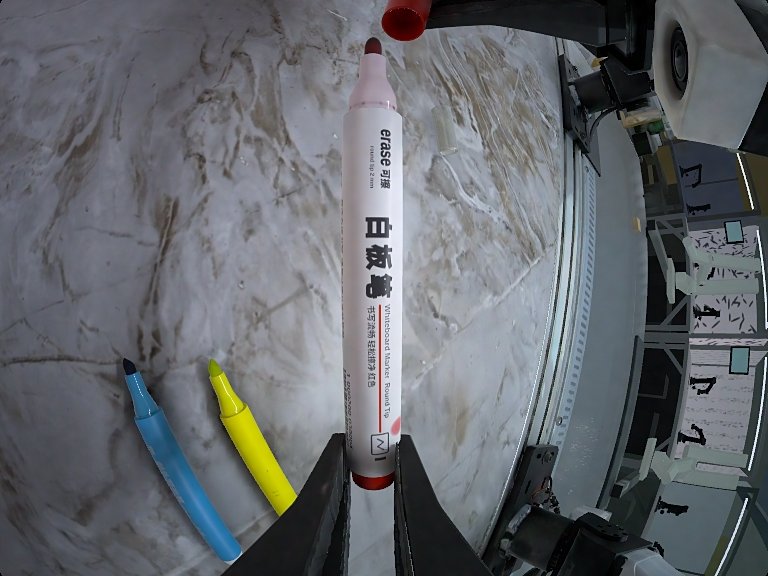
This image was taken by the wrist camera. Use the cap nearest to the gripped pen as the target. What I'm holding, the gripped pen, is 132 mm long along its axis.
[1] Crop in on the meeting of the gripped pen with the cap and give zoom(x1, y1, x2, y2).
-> zoom(280, 0, 460, 180)
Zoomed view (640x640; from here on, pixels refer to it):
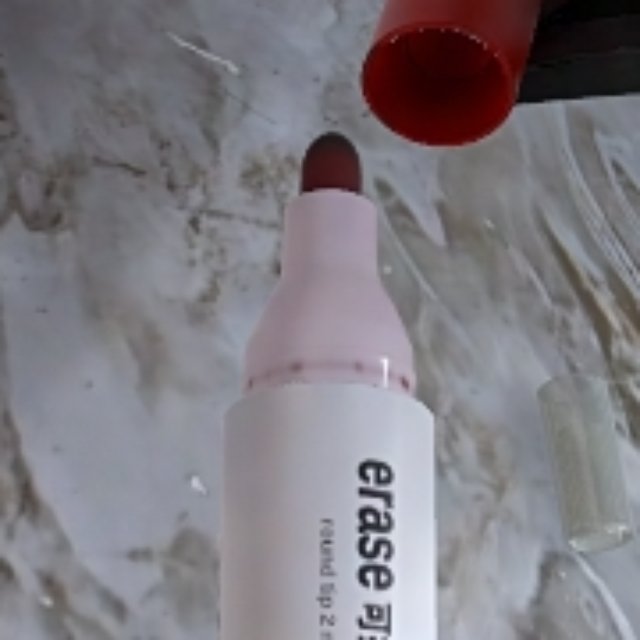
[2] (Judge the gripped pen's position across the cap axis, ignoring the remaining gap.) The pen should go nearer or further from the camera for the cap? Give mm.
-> Further, 7 mm.
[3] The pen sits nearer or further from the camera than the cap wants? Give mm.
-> Nearer, 7 mm.
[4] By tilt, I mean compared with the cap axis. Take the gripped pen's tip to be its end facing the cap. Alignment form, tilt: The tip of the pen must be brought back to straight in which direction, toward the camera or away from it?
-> The tip must be brought back 22° away from the camera.
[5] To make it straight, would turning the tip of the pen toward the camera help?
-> No
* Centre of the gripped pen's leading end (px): (331, 134)
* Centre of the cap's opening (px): (437, 86)
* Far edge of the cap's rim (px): (418, 136)
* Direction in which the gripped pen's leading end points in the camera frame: [0.00, -0.99, -0.14]
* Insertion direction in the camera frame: [0.16, -0.95, 0.28]
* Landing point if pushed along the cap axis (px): (383, 13)
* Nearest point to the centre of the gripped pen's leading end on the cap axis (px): (398, 218)
